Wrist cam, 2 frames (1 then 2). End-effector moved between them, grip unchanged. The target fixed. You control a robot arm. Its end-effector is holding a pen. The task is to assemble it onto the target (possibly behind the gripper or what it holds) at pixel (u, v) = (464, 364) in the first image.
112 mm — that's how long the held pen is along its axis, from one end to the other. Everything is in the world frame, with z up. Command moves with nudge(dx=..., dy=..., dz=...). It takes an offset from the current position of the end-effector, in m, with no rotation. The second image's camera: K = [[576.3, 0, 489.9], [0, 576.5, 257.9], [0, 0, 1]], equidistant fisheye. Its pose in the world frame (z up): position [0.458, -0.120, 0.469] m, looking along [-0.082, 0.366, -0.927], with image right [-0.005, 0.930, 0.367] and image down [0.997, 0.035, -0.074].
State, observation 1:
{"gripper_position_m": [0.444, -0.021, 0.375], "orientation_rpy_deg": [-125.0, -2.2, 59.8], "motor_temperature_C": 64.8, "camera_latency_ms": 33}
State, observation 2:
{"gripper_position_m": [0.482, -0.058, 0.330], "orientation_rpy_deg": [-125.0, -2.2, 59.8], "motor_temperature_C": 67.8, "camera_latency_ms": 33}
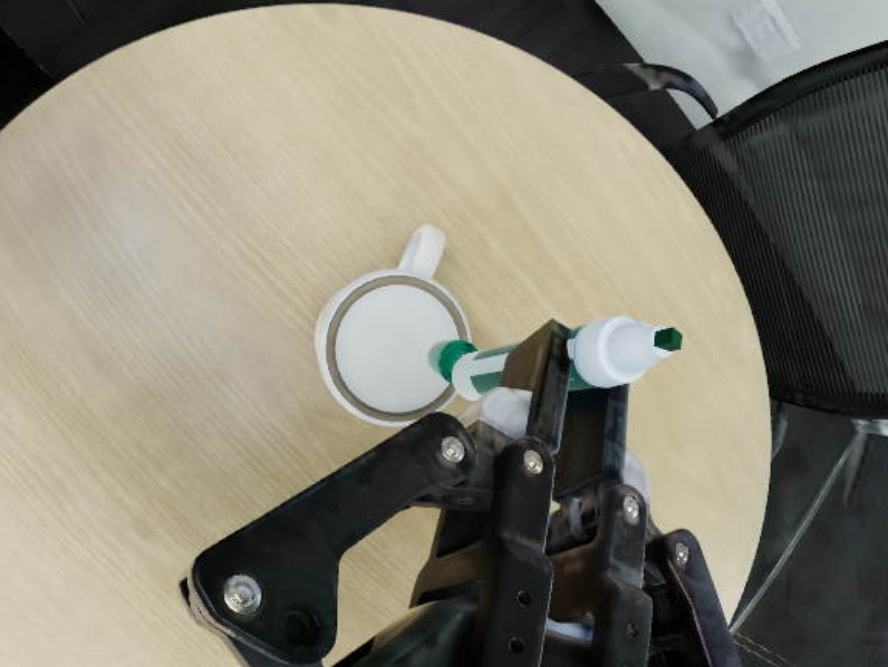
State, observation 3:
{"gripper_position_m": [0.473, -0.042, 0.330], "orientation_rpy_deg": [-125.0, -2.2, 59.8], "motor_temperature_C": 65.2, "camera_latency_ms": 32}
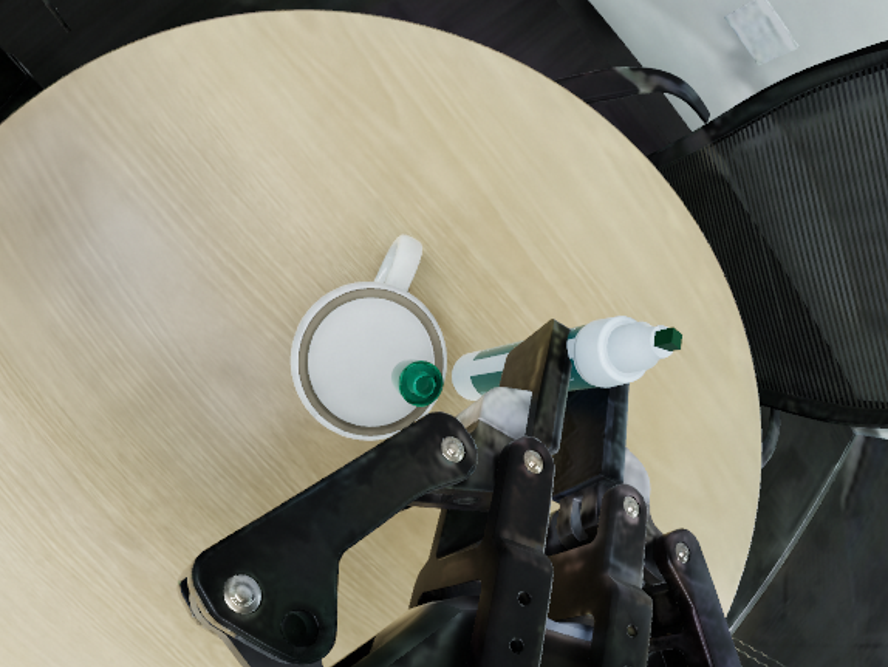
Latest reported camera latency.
32 ms

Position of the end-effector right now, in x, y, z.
[0.473, -0.042, 0.330]
